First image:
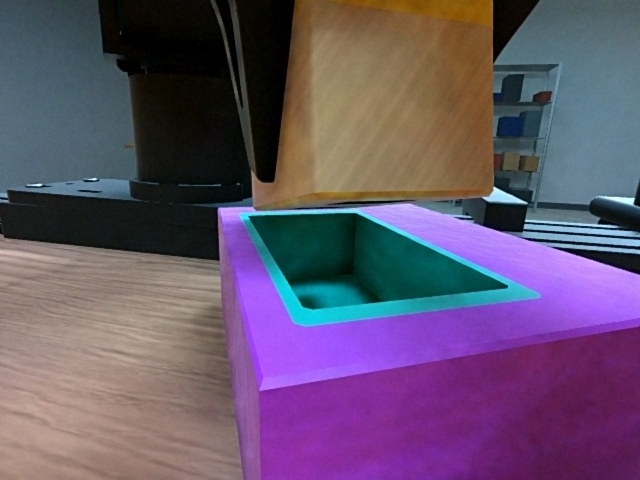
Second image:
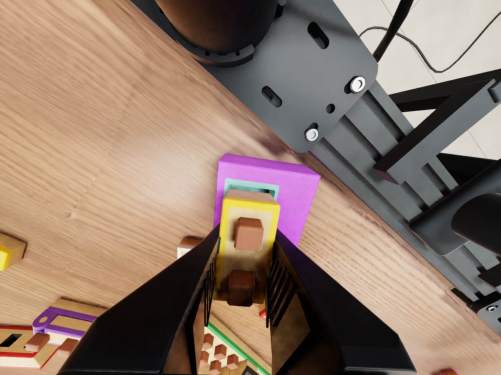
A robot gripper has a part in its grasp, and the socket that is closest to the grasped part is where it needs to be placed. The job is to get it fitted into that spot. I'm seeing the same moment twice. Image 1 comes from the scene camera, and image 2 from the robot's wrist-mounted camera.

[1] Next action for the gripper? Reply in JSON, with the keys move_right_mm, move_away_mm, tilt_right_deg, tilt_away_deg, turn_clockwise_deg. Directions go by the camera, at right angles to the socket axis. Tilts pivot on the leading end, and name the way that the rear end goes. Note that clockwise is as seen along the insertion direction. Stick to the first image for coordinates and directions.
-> {"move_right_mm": 0.8, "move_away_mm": -0.4, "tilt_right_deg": 4, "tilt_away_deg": -11, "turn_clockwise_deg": 1}
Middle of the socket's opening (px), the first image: (340, 240)
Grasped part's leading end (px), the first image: (339, 206)
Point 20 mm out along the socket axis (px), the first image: (344, 154)
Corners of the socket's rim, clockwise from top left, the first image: (247, 215), (355, 212), (513, 287), (304, 310)
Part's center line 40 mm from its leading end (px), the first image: (333, 28)
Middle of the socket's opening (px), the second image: (245, 225)
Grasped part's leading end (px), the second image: (244, 230)
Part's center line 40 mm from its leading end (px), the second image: (244, 265)
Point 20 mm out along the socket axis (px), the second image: (245, 242)
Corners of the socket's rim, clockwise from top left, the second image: (227, 183), (275, 190), (259, 258), (220, 254)
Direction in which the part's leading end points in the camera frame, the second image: [-0.04, -0.17, 0.98]
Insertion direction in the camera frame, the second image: [-0.01, -0.37, 0.93]
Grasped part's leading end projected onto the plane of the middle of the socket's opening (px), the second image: (245, 224)
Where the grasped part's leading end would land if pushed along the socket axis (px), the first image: (337, 240)
